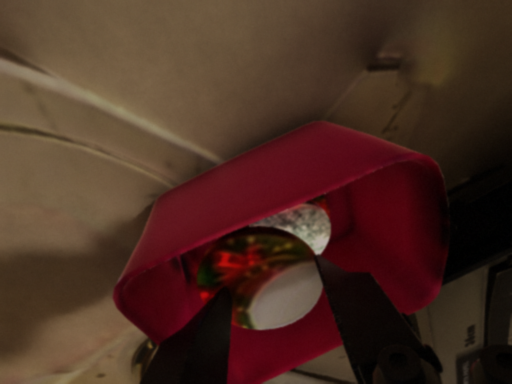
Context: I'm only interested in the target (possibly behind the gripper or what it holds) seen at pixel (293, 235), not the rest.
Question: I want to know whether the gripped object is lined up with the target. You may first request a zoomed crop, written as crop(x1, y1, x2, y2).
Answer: crop(70, 80, 360, 370)
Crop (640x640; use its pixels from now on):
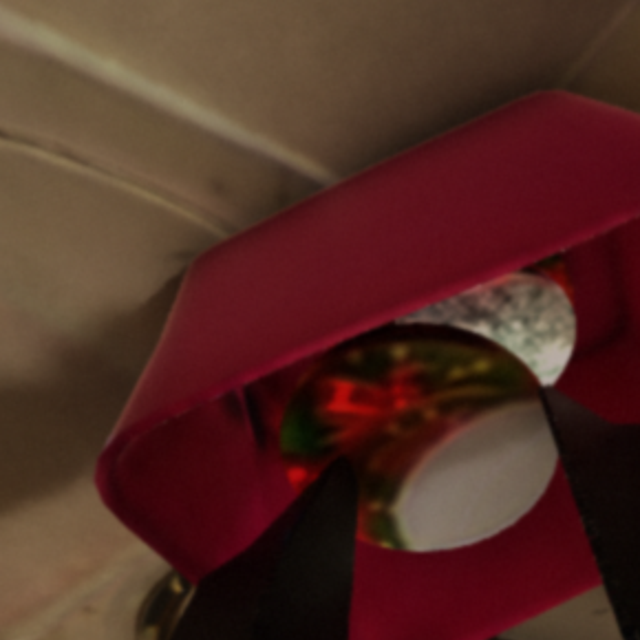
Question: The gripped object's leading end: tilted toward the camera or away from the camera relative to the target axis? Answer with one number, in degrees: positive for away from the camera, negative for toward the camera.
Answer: 10
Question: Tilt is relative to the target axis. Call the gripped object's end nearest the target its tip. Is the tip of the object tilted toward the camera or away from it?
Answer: away
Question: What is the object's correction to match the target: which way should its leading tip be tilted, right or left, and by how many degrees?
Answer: Left, 9 degrees
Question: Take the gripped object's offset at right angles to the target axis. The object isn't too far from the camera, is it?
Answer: No, it isn't.
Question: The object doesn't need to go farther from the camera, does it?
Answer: Yes, it does.
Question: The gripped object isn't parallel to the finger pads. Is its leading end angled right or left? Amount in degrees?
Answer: Hard to tell from this view: somewhere between 2° left and 30° right. A closer look or another angle would help.
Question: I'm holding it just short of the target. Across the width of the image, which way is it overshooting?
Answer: To the left.
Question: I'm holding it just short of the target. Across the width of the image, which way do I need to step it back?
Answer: To the right.
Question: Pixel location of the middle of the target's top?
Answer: x=493, y=343
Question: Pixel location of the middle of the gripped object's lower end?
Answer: x=418, y=440
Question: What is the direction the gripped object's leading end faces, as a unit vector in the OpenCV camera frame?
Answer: [0.02, -0.39, 0.92]
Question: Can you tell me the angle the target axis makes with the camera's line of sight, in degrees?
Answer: 43
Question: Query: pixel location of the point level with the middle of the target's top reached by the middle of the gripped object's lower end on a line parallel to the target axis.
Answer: x=394, y=348
